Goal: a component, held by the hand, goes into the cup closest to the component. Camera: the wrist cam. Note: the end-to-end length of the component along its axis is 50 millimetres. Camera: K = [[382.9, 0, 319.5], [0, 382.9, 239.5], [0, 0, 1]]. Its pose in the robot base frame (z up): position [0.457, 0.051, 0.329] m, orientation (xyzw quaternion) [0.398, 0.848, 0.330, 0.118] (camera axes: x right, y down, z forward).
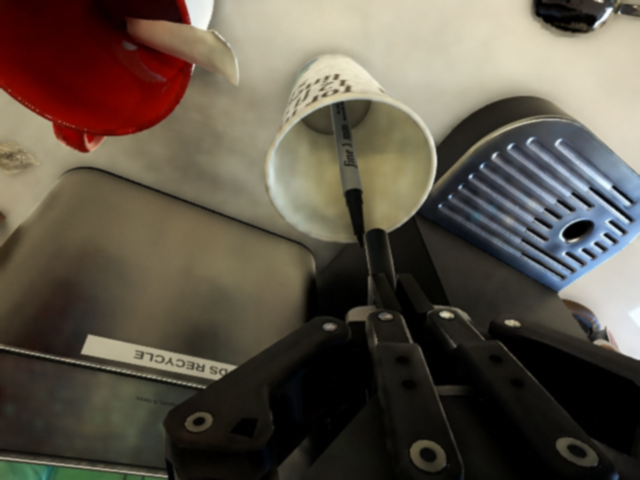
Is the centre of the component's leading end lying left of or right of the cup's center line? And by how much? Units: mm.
Right, 5.4 mm
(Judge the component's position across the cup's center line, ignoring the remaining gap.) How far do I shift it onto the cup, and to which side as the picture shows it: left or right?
5.4 mm to the left
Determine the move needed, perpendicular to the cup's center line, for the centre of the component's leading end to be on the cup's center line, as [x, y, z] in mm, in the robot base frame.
[-9.3, -23.8, 0.0]
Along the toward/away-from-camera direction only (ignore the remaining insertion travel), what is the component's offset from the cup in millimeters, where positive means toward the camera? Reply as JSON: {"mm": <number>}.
{"mm": -25.0}
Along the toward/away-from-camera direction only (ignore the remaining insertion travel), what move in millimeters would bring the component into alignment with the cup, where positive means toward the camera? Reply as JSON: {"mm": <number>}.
{"mm": 25.0}
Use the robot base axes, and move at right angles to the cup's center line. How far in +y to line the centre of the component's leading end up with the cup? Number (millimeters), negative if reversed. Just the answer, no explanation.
-23.8
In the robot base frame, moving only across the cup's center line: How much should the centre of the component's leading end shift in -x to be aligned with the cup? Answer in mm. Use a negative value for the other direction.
+9.3
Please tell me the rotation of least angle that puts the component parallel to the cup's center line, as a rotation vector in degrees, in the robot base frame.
[-1, -3, 0]
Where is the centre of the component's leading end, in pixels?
(375, 236)
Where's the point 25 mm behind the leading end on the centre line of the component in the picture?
(382, 272)
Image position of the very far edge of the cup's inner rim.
(366, 238)
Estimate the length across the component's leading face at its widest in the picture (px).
23 px
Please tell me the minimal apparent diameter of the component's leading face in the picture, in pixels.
17 px
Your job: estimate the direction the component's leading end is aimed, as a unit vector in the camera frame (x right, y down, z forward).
[-0.01, -0.67, 0.74]
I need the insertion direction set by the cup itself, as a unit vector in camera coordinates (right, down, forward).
[-0.06, -0.65, 0.75]
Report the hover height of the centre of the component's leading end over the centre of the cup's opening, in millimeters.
19.6 mm
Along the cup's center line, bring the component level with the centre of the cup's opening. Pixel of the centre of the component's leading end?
(369, 214)
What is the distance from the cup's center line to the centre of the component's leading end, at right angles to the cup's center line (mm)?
25.5 mm
